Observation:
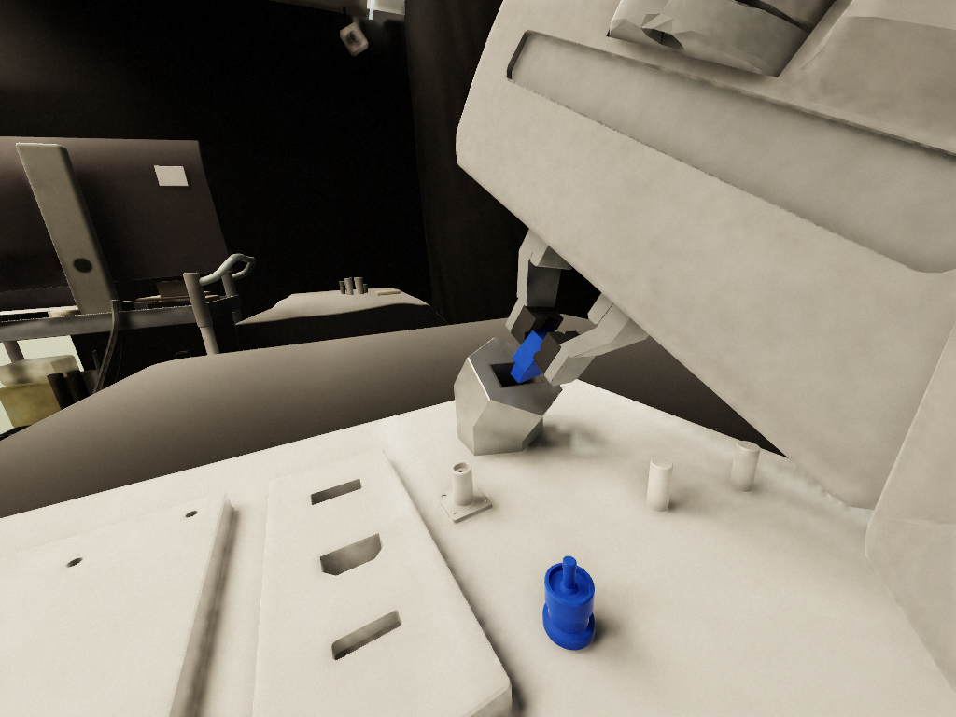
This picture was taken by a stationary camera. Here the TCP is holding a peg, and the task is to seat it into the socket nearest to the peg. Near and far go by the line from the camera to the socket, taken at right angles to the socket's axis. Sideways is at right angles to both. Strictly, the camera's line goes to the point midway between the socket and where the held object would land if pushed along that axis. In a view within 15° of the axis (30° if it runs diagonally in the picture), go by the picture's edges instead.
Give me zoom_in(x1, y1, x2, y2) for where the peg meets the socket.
zoom_in(480, 290, 610, 420)
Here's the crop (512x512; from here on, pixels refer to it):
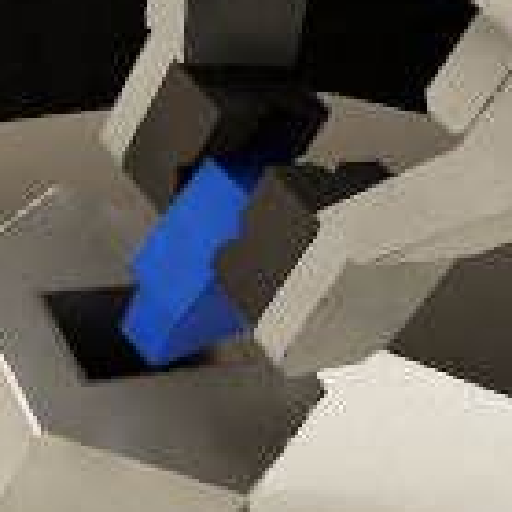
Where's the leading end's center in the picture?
[192, 326]
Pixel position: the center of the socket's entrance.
[145, 327]
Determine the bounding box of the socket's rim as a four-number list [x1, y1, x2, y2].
[39, 279, 248, 381]
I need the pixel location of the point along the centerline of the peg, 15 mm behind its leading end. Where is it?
[234, 238]
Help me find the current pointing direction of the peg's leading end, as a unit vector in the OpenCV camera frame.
[-0.23, 0.70, 0.68]
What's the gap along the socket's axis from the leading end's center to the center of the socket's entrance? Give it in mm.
7.6 mm
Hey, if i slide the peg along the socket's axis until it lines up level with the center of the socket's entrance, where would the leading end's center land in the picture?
[165, 365]
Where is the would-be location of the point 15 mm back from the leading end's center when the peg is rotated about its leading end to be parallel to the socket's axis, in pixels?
[249, 242]
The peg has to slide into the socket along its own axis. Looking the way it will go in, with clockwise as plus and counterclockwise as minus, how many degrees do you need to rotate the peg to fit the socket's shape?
+10°
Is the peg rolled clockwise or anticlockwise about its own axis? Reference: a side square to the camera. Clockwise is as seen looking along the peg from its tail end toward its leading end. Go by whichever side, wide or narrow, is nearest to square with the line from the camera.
Clockwise
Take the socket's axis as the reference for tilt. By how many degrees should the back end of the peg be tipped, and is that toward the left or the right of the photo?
6°, toward the right.
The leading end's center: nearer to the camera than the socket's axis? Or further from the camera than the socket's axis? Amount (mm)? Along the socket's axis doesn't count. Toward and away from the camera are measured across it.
Nearer, 4.1 mm
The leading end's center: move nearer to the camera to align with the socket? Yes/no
No
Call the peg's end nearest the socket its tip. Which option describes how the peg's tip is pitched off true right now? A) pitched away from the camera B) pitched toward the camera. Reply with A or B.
A
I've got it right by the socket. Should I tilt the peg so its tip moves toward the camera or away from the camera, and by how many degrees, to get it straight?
Tip toward the camera, 4°
